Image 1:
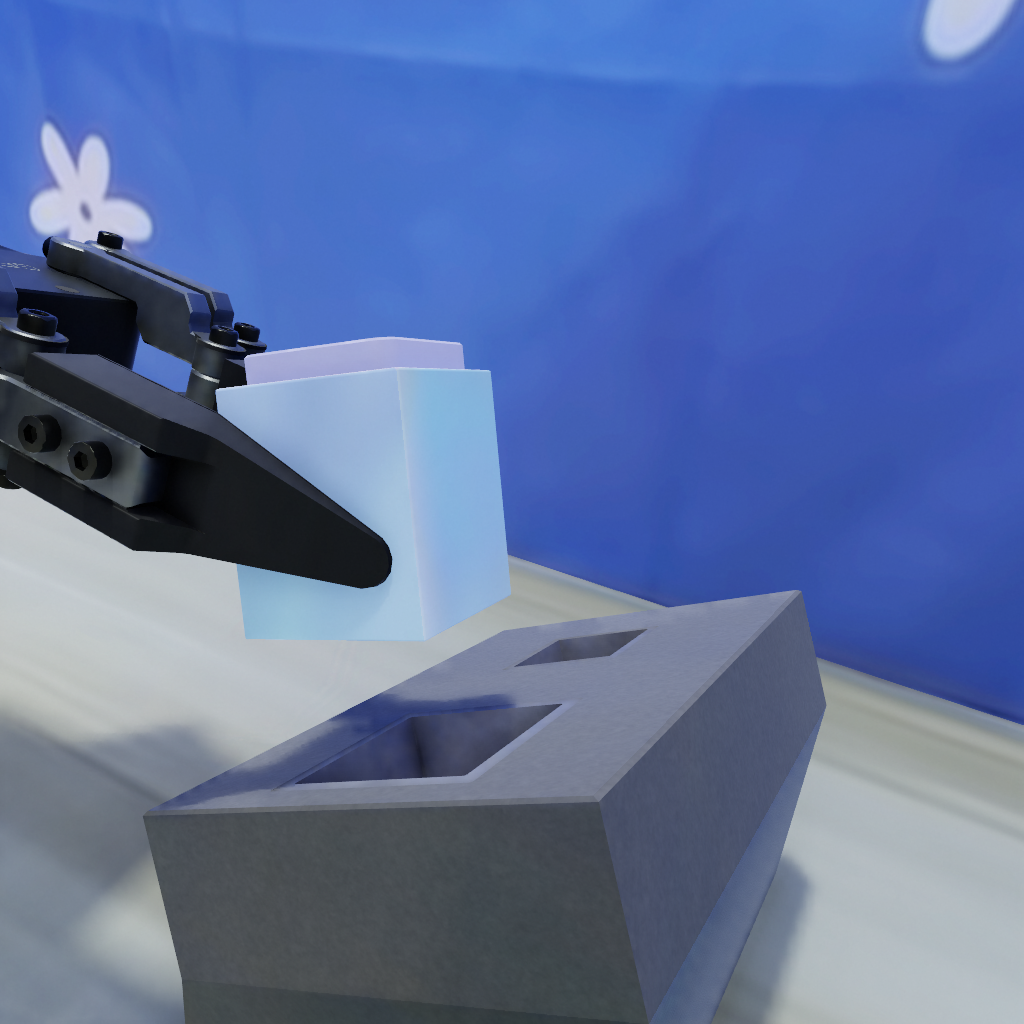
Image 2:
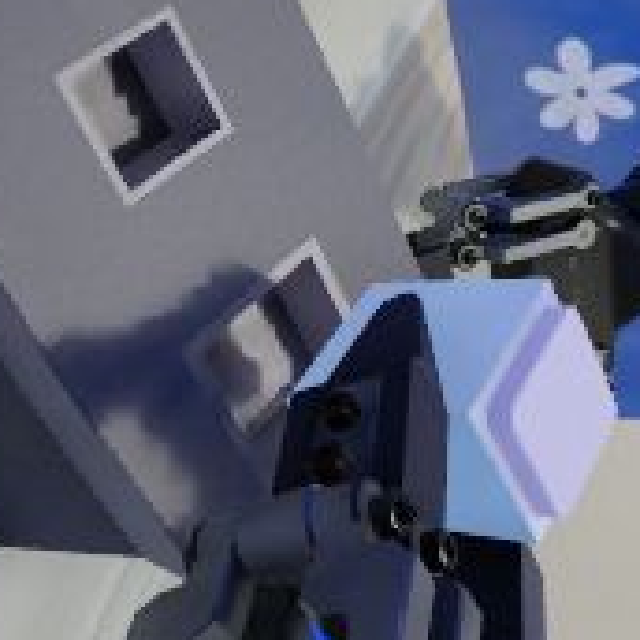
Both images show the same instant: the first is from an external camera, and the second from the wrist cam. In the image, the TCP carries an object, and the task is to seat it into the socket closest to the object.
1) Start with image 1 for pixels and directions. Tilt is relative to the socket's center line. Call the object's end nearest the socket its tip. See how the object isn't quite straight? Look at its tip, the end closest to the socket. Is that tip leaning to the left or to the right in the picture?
Left
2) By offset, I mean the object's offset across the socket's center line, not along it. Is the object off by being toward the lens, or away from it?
Toward the lens, 2.3 mm.
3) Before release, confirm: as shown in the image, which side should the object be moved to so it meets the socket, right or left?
Right
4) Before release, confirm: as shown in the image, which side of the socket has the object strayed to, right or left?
Left
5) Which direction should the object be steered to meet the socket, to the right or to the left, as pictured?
It should be steered to the right.
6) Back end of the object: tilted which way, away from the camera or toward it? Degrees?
Toward the camera, 5°
